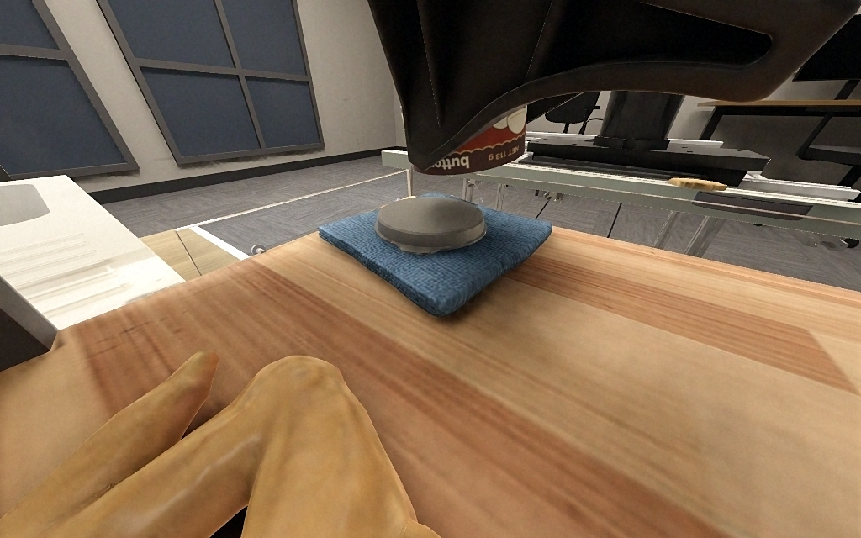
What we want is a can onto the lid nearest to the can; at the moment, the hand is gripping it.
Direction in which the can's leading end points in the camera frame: [0.16, 0.79, 0.60]
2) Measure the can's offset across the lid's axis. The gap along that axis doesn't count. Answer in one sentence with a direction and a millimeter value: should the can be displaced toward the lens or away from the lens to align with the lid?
It should be displaced 20 mm toward the lens.
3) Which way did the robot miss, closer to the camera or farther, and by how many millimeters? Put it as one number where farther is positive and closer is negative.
+20 mm
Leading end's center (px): [466, 155]
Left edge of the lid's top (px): [377, 210]
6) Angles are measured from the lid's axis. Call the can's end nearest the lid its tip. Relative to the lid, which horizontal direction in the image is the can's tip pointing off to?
Right
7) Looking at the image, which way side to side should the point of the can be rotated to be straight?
Left
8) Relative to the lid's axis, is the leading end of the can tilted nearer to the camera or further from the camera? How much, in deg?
5.5 deg further
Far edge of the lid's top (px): [433, 196]
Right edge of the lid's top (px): [484, 213]
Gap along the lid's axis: 28 mm
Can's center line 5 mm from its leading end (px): [465, 146]
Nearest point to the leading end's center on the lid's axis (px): [431, 161]
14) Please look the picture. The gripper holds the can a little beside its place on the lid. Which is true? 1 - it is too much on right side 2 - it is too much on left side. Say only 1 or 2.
1
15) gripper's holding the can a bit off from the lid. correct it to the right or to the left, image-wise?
to the left
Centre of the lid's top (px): [430, 211]
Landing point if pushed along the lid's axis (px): [462, 202]
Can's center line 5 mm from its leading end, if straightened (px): [466, 146]
